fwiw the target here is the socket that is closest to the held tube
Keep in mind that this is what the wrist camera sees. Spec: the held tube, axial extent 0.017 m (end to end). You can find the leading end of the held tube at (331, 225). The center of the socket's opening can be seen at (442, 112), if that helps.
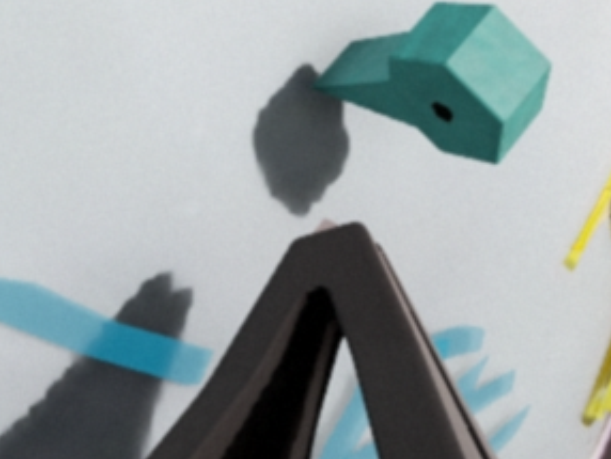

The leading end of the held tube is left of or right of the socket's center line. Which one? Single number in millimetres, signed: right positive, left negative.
-2.4
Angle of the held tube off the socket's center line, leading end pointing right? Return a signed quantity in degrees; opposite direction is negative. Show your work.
Leading end at (331, 225)
10 mm back along its center line: (305, 269)
If it were straight, that would be at (298, 265)
The difference has a component of 8.1 px right
At about 5.41 px/mm, that's 8.1 / 5.41 = 1.5 mm
Its back end leans asin(1.5 / 10) = 9° that way, so its leading end points left
Final answer: -9
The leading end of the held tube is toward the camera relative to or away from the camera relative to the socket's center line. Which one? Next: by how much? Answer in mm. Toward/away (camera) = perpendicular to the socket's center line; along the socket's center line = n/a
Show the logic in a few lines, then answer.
Leading end at (331, 225), socket at (442, 112)
Gap along the axis ≈ 33.0 mm
Pushed straight in, it lands at (434, 103)
Its miss has a component of 0.7 px toward the camera
Scale that way ≈ 2.37 px/mm
Offset = 0.7 / 2.37 = 0.3 mm
Final answer: 0.3 mm toward
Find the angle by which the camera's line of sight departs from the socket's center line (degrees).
63
